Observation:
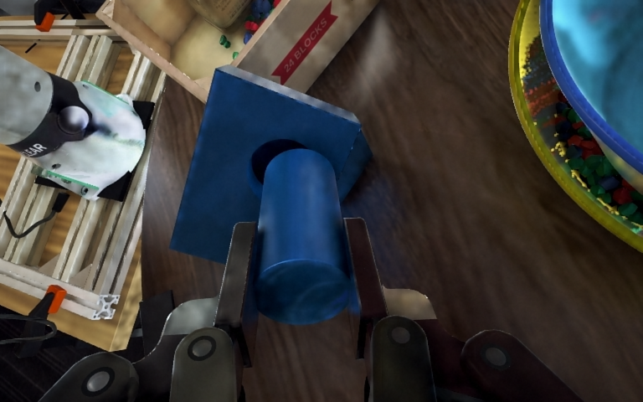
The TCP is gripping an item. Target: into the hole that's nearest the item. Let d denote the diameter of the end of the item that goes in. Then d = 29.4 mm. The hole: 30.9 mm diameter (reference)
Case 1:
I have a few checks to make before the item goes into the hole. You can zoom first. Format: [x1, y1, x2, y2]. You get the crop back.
[120, 70, 390, 340]
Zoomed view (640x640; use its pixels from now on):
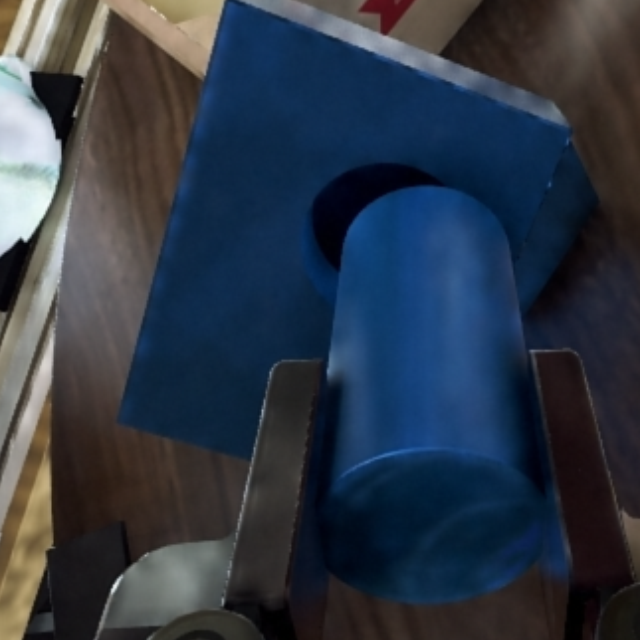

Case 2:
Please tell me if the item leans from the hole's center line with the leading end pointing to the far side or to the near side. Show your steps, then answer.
Leading end at (426, 258)
50 mm back along its center line: (431, 473)
If it were straight, that would be at (426, 399)
The difference has a component of 79.3 px to the far side
At about 6.79 px/mm, that's 79.3 / 6.79 = 11.7 mm
Its tail end leans asin(11.7 / 50) = 14° that way, so its leading end points to the near side
=> Near side

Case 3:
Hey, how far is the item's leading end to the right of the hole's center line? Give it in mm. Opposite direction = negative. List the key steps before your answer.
Leading end at (426, 258), hole at (387, 247)
Gap along the axis ≈ 4.1 mm
Pushed straight in, it lands at (426, 250)
Its miss has a component of 38.7 px right
Scale that way ≈ 5.56 px/mm
Offset = 38.7 / 5.56 = 7.0 mm
=> 7.0
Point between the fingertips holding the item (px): (430, 405)
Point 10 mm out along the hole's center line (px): (385, 267)
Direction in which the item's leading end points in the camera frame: [-0.06, -0.61, 0.79]
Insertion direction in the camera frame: [-0.05, -0.40, 0.91]
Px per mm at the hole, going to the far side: 5.3
